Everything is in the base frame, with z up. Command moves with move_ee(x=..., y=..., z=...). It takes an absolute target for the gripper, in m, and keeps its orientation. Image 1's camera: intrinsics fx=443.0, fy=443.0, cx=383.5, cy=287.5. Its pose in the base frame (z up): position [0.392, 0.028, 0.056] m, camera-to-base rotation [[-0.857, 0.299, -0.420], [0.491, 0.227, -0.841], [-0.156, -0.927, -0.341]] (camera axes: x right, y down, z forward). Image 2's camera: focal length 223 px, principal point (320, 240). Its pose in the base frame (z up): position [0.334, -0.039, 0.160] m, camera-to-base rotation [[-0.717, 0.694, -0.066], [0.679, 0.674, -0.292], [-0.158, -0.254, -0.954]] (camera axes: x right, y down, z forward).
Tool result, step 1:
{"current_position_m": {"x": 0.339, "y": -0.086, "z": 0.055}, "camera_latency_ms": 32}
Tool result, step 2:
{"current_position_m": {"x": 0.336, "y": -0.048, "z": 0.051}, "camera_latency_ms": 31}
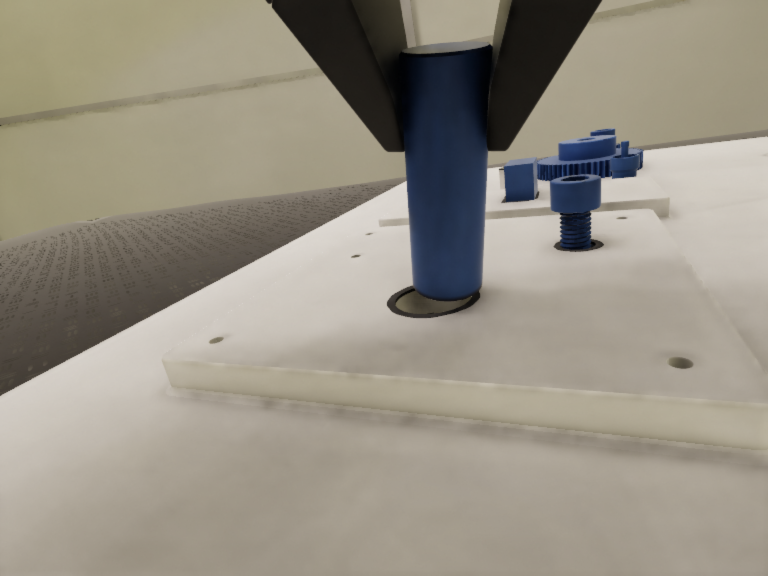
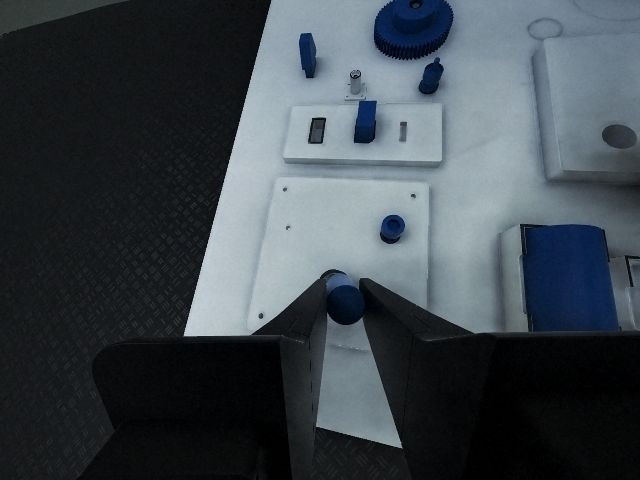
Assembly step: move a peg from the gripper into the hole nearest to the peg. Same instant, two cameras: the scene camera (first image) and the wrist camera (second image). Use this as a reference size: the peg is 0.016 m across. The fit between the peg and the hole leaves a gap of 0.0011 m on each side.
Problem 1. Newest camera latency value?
31 ms
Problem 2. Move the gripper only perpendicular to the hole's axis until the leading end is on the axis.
move_ee(x=0.339, y=-0.050, z=0.051)
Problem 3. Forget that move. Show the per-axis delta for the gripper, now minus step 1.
{"x": -0.003, "y": 0.038, "z": -0.004}
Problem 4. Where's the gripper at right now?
{"x": 0.336, "y": -0.048, "z": 0.051}
